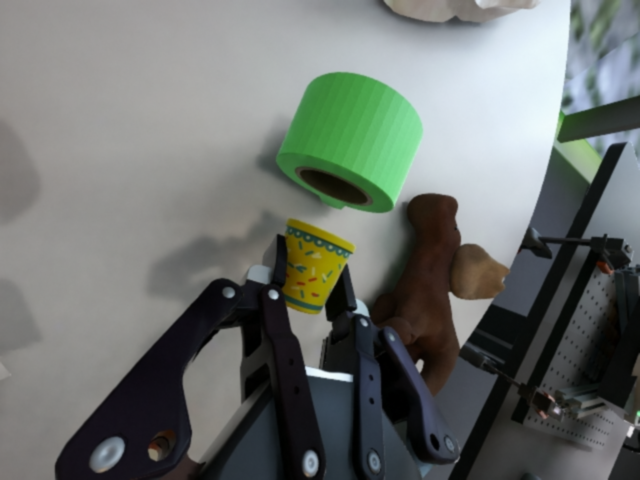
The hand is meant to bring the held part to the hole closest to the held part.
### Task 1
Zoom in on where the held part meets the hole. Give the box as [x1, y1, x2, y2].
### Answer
[250, 100, 480, 330]
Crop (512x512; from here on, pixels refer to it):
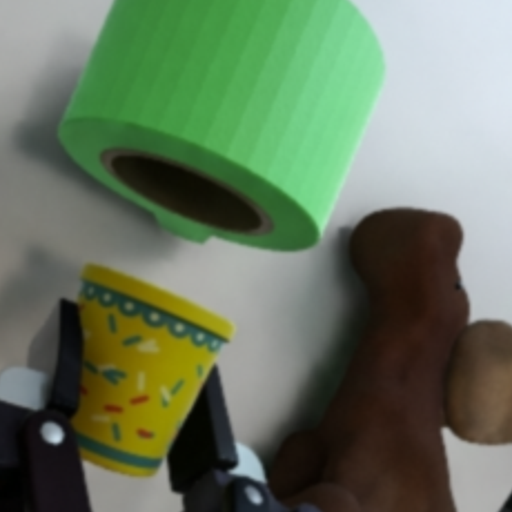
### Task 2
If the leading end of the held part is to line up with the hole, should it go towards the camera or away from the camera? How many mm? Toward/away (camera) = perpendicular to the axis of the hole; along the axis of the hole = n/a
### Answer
Hard to tell from this view: probably between 2.0 mm towards and 9.0 mm away. A closer look or another angle would help.
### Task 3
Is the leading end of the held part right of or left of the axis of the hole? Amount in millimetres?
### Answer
4.6 mm right
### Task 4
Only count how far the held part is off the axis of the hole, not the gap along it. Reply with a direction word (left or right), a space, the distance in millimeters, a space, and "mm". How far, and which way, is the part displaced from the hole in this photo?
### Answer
right 4.6 mm
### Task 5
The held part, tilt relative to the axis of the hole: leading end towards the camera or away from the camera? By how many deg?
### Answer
1° away
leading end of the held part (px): [160, 295]
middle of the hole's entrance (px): [185, 196]
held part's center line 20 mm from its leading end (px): [133, 359]
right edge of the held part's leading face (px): [235, 327]
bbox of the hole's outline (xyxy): [111, 155, 261, 230]
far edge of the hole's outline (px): [179, 213]
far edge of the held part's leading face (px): [157, 300]
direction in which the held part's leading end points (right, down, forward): [0.39, -0.92, 0.04]
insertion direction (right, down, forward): [0.39, -0.92, 0.03]
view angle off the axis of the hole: 75°
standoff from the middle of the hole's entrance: 30.9 mm
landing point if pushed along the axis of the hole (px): [201, 198]
